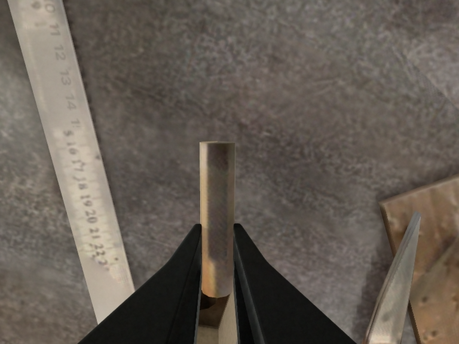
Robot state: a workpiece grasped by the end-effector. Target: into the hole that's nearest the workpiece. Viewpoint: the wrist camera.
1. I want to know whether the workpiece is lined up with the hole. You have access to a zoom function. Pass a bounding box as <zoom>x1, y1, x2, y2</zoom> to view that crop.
<zoom>130, 164, 310, 344</zoom>
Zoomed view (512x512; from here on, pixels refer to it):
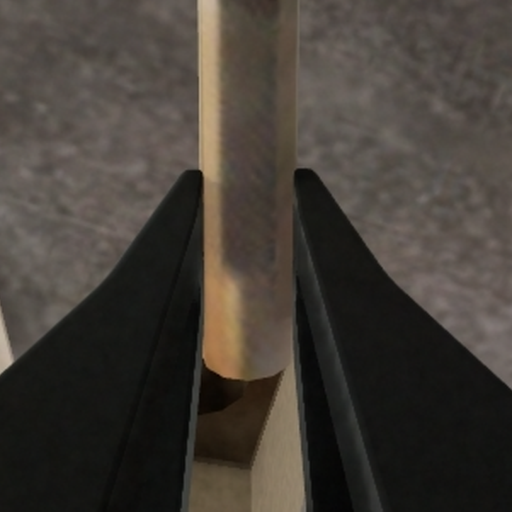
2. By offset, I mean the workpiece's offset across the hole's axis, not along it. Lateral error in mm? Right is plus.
8 mm
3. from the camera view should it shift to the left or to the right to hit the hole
to the left
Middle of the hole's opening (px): (194, 380)
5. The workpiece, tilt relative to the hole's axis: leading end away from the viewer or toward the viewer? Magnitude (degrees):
0°
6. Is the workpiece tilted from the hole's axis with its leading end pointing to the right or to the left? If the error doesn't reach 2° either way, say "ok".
ok
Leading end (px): (248, 352)
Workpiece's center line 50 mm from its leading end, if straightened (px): (245, 24)
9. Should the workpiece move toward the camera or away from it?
away
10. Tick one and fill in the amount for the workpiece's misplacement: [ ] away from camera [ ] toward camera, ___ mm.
Toward camera, 1 mm
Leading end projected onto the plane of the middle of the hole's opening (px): (248, 382)
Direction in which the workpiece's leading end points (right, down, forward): [0.00, 0.98, 0.18]
